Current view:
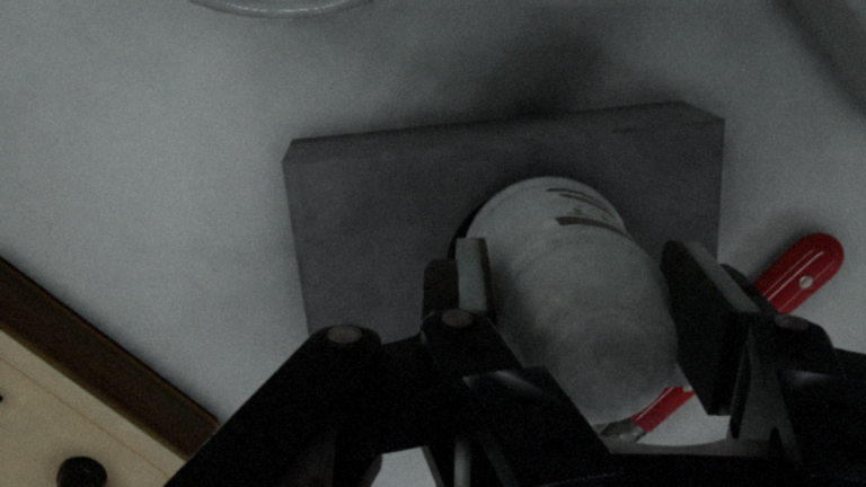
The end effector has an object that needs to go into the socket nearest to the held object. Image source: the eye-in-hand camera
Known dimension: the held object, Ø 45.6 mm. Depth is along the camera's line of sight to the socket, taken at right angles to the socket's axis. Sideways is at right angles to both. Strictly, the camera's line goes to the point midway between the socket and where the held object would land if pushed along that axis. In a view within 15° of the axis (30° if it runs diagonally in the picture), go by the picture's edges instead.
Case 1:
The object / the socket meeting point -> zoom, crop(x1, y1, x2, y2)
crop(290, 17, 760, 487)
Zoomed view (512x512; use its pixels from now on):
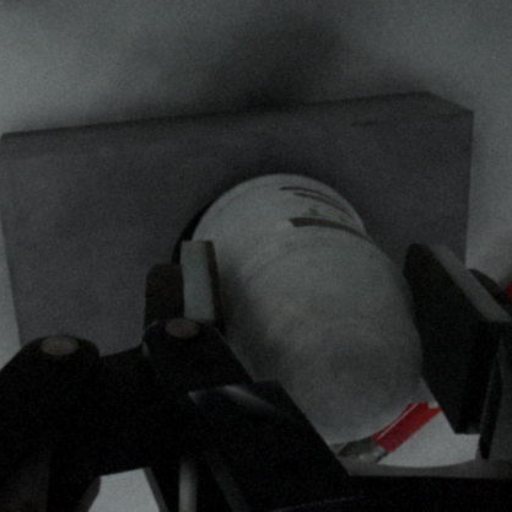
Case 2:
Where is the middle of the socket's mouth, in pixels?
(262, 273)
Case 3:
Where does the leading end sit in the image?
(278, 262)
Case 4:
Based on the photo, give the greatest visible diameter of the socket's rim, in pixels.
187 px
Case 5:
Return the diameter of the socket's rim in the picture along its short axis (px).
169 px
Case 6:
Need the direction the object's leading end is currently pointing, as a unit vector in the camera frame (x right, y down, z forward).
[-0.01, -0.25, 0.97]
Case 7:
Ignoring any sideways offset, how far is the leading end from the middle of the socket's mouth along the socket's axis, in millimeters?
4 mm
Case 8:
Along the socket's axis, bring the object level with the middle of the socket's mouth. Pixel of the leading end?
(274, 256)
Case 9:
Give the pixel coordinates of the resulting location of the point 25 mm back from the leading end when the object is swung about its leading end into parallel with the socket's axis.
(302, 303)
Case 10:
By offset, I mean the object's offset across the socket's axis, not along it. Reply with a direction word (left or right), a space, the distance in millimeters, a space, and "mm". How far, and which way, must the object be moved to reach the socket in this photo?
left 5 mm
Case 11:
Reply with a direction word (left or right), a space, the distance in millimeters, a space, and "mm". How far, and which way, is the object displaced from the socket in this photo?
right 5 mm
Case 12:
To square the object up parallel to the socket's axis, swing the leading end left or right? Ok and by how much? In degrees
Left, 0.2°
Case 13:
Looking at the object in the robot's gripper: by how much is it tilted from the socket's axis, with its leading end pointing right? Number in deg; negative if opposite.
0.2
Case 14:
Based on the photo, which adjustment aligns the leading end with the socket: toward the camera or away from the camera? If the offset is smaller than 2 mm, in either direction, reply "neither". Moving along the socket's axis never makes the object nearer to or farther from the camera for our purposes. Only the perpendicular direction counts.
Away
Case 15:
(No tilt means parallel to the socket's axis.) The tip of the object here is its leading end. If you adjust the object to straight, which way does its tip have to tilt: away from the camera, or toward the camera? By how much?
Toward the camera, 6.8 degrees
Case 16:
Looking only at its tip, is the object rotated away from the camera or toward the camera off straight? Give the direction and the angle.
Away from the camera, 6.8°
